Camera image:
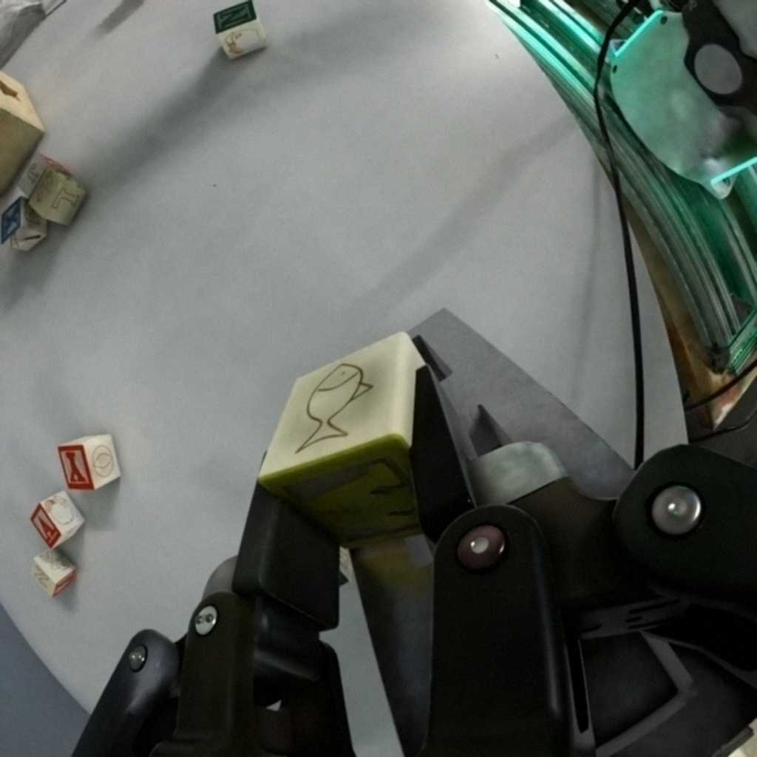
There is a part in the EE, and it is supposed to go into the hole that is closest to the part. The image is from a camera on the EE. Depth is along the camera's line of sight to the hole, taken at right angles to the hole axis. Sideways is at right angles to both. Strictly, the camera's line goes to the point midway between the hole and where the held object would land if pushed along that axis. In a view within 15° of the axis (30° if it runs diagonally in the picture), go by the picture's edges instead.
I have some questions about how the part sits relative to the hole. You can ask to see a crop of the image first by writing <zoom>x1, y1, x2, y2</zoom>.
<zoom>190, 220, 650, 680</zoom>
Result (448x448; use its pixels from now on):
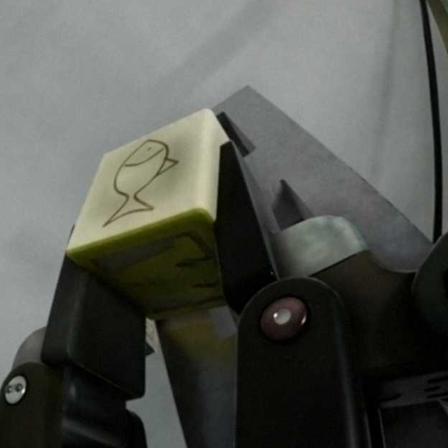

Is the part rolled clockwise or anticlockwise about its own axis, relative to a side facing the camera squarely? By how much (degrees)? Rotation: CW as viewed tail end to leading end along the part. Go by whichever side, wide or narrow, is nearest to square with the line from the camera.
clockwise, 33.2 deg

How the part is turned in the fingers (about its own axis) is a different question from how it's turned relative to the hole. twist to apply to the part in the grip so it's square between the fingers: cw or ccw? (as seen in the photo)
ccw

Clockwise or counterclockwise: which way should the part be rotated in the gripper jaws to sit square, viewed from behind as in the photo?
Counterclockwise

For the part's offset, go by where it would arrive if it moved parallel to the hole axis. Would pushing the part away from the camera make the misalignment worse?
Yes

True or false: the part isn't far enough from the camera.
False

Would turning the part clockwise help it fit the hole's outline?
No.

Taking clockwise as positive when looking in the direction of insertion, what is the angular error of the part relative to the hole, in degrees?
20.5°

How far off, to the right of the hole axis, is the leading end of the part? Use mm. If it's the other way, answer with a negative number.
-9.5
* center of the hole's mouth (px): [257, 251]
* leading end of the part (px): [209, 257]
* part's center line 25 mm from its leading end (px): [153, 189]
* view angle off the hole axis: 39.9 deg
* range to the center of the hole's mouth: 8.6 cm
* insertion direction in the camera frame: [0.51, 0.70, 0.51]
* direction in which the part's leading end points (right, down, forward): [0.50, 0.71, 0.50]
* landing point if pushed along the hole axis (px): [213, 261]
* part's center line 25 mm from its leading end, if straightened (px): [152, 191]
